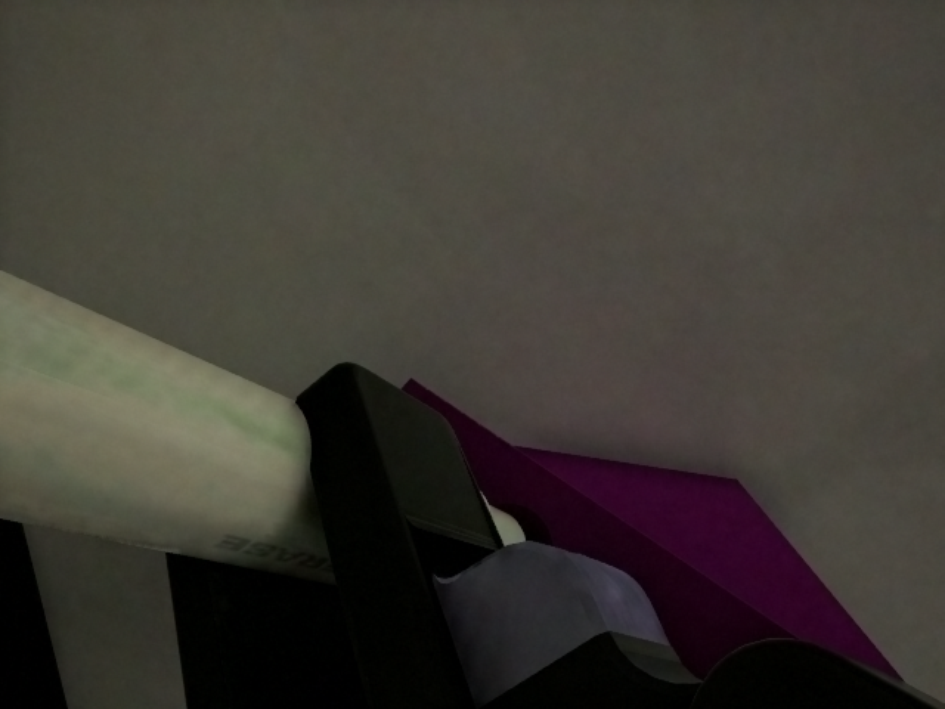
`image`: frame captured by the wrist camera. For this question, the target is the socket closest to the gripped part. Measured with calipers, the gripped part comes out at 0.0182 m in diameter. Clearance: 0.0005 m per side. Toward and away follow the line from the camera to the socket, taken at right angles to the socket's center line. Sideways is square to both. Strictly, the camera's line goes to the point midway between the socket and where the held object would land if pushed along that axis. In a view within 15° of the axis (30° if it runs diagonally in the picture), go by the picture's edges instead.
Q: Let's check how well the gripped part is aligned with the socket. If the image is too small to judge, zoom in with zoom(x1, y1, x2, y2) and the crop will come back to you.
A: zoom(200, 169, 740, 709)
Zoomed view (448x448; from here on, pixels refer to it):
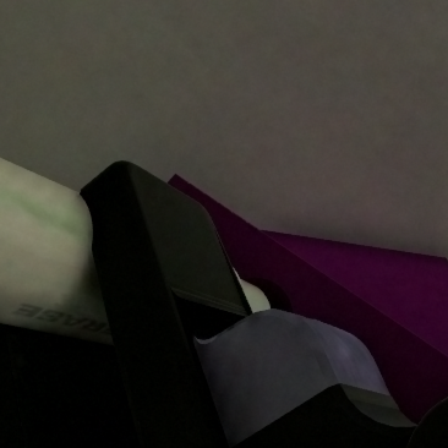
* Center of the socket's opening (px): [246, 323]
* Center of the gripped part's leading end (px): [242, 319]
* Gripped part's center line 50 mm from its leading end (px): [40, 254]
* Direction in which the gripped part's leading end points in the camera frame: [0.53, 0.37, 0.76]
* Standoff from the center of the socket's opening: 2.3 mm
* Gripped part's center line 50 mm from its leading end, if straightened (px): [84, 175]
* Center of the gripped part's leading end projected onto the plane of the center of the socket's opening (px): [247, 323]
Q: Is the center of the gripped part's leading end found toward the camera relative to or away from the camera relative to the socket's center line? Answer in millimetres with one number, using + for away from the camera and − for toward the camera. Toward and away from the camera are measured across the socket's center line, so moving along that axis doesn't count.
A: -0.3
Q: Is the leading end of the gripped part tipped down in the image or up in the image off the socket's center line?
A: Up
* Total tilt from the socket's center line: 13 degrees
